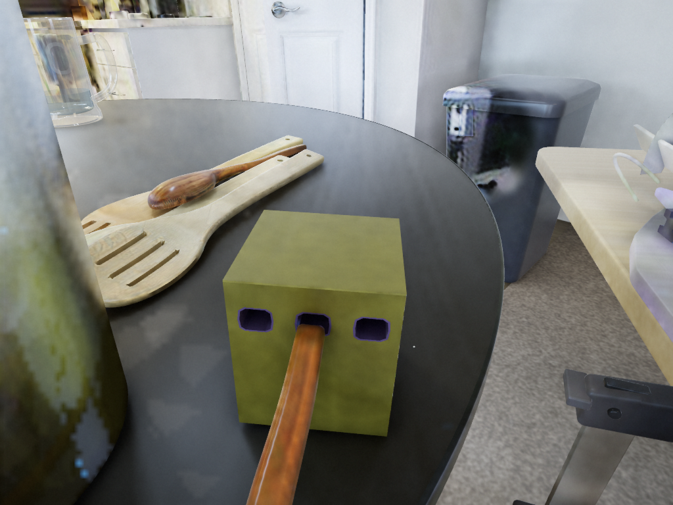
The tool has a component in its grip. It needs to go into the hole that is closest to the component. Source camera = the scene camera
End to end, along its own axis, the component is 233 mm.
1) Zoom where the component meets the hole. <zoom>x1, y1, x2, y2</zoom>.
<zoom>260, 310, 390, 440</zoom>
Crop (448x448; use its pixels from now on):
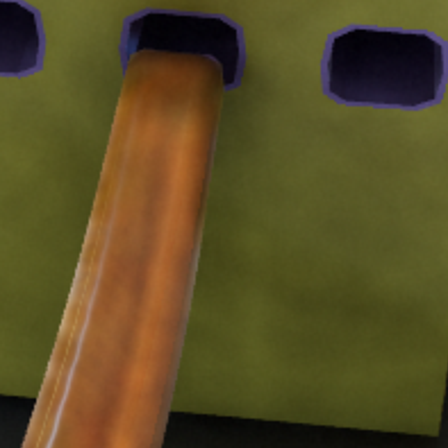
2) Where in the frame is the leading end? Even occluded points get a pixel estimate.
(176, 72)
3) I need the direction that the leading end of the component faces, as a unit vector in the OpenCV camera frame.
[0.10, -0.50, 0.86]
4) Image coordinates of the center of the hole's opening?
(182, 51)
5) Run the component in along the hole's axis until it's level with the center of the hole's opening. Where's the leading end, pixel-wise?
(177, 68)
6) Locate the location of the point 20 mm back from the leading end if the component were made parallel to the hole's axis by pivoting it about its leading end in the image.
(144, 224)
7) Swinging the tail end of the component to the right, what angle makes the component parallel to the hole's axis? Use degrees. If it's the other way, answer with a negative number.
0.6
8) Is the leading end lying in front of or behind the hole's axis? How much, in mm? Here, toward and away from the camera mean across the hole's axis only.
Behind, 2.1 mm
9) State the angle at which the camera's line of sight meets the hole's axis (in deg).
39.7°
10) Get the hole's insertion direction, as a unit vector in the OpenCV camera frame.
[0.09, -0.49, 0.87]
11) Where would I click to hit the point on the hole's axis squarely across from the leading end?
(181, 55)
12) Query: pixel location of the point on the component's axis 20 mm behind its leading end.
(141, 225)
